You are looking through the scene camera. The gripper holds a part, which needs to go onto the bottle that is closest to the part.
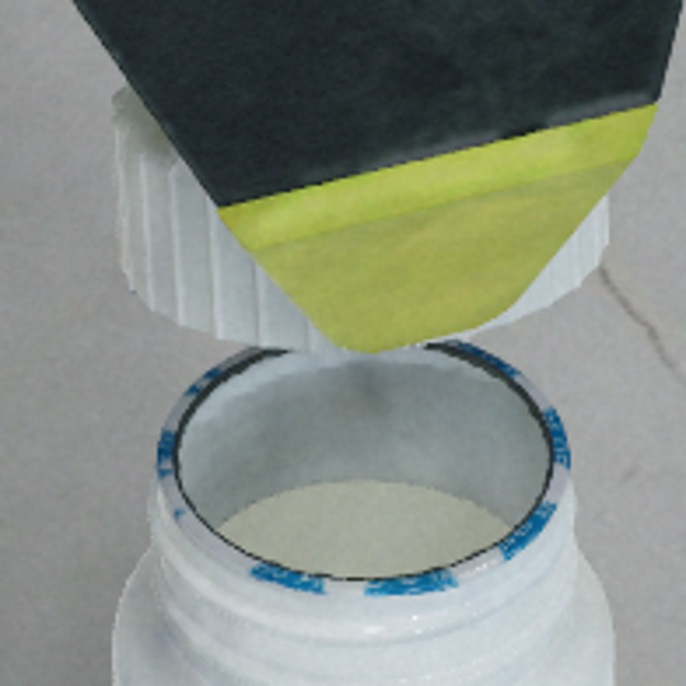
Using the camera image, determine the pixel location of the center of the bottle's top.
(362,453)
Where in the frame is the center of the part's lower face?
(364,247)
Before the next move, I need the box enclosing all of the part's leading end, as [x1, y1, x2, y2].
[120, 146, 608, 354]
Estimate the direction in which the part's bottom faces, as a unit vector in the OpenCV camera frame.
[0.08, 0.90, 0.43]
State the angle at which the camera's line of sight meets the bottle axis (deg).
49 degrees
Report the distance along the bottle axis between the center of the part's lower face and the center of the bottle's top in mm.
12.2 mm
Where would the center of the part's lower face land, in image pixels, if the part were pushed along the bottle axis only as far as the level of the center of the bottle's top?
(364,355)
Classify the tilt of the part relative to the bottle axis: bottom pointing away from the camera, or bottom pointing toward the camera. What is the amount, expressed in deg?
Toward, 14 degrees
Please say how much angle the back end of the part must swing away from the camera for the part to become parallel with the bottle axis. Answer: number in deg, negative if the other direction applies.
-14
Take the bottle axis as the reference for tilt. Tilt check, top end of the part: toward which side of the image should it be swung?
Right
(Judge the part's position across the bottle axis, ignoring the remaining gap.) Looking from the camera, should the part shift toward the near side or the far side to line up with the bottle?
Near side
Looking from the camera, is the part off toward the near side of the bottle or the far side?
Far side
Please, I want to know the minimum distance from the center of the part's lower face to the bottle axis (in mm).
12.9 mm
